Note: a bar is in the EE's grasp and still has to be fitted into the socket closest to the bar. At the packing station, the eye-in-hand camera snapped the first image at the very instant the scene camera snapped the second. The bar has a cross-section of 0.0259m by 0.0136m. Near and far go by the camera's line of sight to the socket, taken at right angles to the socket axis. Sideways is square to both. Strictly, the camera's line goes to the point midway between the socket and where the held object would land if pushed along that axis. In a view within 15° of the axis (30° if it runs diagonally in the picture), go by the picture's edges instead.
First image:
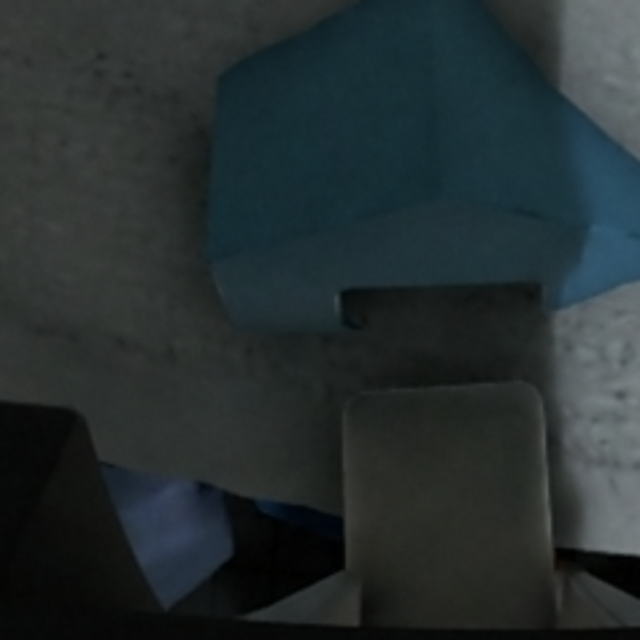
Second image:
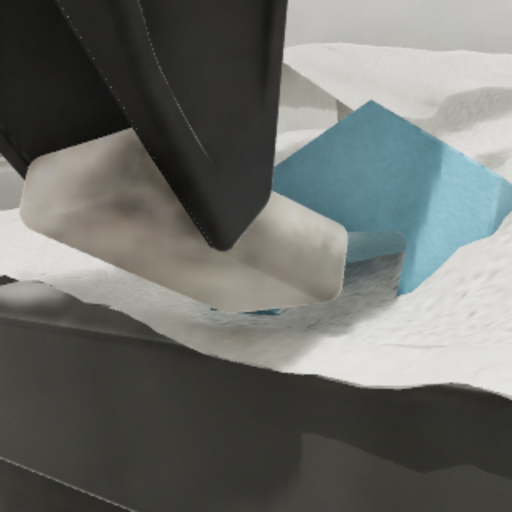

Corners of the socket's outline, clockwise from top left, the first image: (331, 288), (548, 280), (540, 323), (339, 330)
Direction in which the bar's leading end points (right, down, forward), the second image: [0.68, 0.24, 0.69]
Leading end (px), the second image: (290, 273)
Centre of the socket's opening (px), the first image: (440, 307)
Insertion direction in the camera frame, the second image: [0.68, 0.24, 0.69]

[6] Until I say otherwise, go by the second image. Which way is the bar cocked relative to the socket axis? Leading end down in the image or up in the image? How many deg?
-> 0.3 degrees up

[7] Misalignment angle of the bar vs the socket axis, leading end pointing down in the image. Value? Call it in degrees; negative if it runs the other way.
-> -0.3
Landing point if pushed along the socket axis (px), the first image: (441, 316)
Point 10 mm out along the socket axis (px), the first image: (443, 377)
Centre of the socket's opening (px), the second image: (333, 274)

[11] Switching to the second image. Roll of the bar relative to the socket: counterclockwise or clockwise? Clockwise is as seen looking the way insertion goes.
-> Counterclockwise

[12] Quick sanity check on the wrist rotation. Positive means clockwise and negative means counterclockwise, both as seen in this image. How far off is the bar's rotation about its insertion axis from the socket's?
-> -7.2°
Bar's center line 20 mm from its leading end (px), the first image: (450, 541)
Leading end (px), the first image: (444, 395)
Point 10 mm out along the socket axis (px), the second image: (299, 257)
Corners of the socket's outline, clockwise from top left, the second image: (282, 233), (409, 230), (391, 320), (265, 313)

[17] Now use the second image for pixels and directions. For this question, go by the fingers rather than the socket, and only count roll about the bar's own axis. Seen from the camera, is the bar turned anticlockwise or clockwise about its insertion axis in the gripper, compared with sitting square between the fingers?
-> Anticlockwise

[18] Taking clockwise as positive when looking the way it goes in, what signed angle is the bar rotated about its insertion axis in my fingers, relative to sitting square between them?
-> -6.7°
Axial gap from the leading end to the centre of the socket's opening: 11.6 mm
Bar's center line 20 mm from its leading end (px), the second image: (211, 236)
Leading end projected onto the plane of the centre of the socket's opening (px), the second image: (330, 292)
